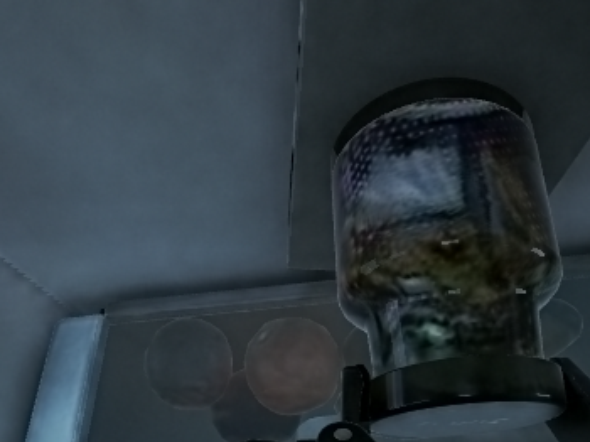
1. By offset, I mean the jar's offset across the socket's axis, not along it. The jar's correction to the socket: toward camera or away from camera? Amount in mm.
Away from camera, 5.2 mm.

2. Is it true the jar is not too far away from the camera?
Yes

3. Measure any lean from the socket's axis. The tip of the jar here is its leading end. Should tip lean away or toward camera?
away

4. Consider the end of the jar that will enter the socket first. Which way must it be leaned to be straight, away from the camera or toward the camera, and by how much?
Away from the camera, 7°

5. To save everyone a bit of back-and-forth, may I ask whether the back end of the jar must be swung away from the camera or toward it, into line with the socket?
Toward
